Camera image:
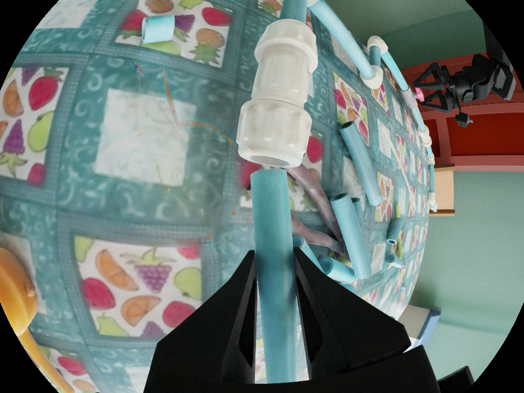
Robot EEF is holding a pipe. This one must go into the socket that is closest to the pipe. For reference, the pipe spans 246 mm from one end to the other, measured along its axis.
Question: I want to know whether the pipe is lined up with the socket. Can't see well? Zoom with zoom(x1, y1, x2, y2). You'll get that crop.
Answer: zoom(170, 140, 390, 360)
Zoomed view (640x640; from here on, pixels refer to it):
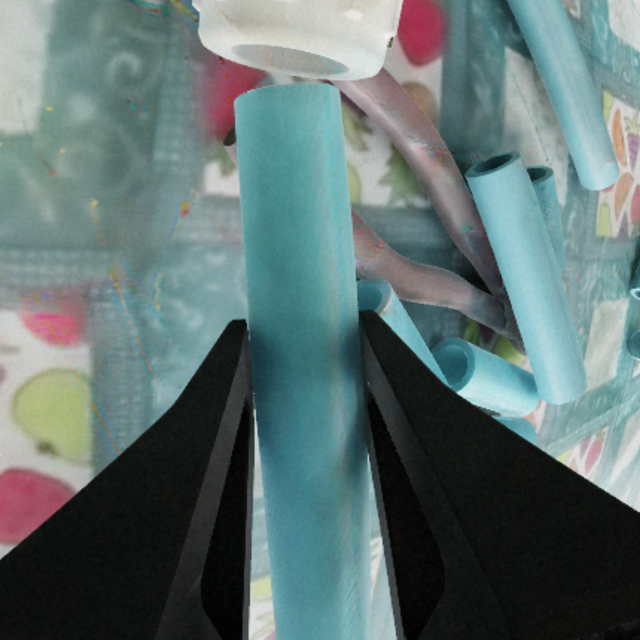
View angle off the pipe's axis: 75°
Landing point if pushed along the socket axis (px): [290, 67]
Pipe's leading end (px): [286, 92]
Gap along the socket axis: 5 mm
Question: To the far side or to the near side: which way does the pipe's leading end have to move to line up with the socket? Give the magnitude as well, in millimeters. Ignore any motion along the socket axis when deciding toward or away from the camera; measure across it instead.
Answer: Near side, 6 mm
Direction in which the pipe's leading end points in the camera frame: [-0.07, -0.99, 0.13]
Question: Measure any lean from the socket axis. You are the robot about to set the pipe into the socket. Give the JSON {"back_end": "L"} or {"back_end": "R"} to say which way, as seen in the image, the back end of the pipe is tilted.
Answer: {"back_end": "R"}
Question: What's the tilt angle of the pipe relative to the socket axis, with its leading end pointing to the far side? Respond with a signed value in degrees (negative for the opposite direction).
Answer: +7
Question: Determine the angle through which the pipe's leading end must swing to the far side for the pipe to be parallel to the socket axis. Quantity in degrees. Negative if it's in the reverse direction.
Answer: -7
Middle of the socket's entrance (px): [289, 60]
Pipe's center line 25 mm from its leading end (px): [296, 219]
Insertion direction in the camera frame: [0.17, -0.99, 0.01]
